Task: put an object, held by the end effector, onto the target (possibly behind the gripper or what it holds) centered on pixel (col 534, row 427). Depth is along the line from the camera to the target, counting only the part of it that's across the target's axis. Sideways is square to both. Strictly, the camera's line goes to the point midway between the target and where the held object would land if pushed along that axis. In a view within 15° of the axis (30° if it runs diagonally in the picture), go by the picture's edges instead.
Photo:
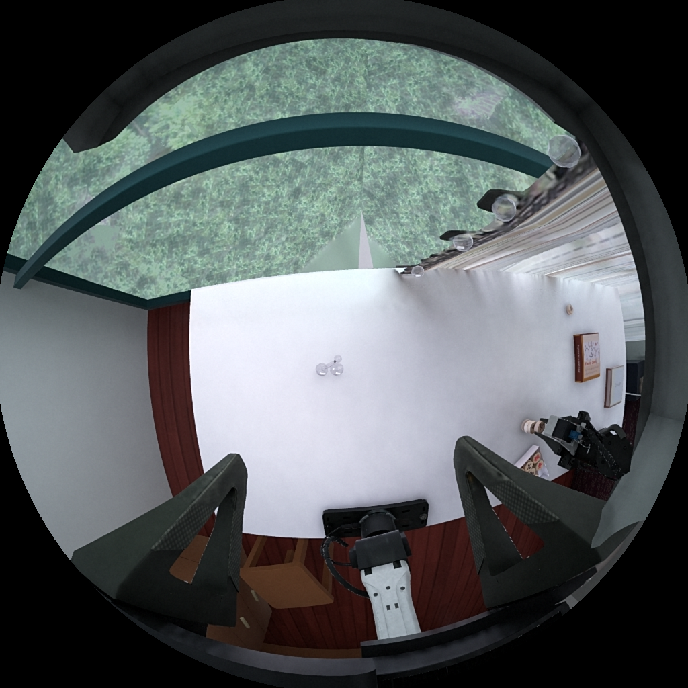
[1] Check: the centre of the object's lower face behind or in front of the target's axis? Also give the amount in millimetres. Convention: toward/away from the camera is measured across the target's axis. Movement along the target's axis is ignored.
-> Hard to tell from this view: somewhere between 12.0 mm in front and 3.0 mm behind. I'd look again from closer, or from another side.

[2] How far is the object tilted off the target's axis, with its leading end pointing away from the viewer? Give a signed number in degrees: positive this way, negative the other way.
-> -2

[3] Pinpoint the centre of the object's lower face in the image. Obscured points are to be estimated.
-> (538, 426)

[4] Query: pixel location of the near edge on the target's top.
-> (530, 426)

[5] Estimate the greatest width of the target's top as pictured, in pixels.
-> 13 px

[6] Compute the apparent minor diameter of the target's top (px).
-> 7 px

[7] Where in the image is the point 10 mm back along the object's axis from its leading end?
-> (541, 427)

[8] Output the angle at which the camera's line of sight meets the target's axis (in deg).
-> 49°

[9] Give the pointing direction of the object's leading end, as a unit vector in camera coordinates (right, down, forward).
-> [-0.04, 0.03, 1.00]

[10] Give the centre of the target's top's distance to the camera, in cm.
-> 55.1 cm

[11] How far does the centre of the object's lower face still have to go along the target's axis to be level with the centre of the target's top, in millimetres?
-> Can't tell exactly from this far: probably 0 to 40 mm. A closer look would settle it.

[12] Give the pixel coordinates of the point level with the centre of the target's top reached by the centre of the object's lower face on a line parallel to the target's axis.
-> (534, 425)
